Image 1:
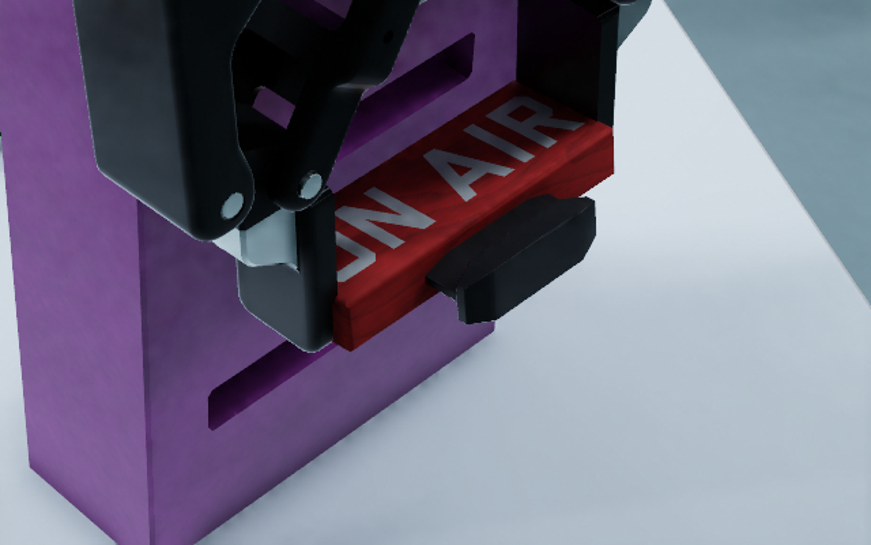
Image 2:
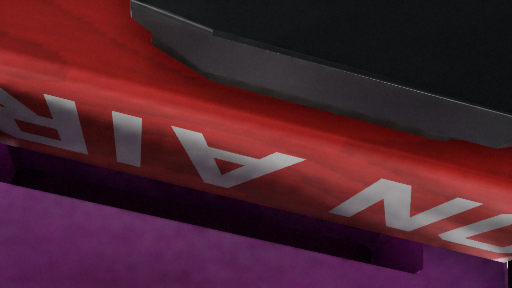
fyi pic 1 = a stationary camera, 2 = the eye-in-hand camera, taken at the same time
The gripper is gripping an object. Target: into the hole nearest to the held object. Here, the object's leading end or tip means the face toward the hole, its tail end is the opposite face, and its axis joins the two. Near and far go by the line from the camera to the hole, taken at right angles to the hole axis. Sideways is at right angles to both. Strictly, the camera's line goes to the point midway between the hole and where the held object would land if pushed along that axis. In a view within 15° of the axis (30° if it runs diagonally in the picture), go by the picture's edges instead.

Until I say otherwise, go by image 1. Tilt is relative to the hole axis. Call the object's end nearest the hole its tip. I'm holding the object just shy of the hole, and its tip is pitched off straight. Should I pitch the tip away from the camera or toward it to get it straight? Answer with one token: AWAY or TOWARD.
TOWARD
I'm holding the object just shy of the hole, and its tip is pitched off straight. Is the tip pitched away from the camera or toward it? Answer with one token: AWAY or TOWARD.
AWAY
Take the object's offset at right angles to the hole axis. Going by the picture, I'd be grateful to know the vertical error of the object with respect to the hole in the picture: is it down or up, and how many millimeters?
Down, 2.9 mm
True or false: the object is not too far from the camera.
True
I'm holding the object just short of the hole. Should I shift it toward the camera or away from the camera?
I should shift it away from the camera.
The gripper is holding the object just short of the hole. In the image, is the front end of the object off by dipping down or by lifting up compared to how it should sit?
down
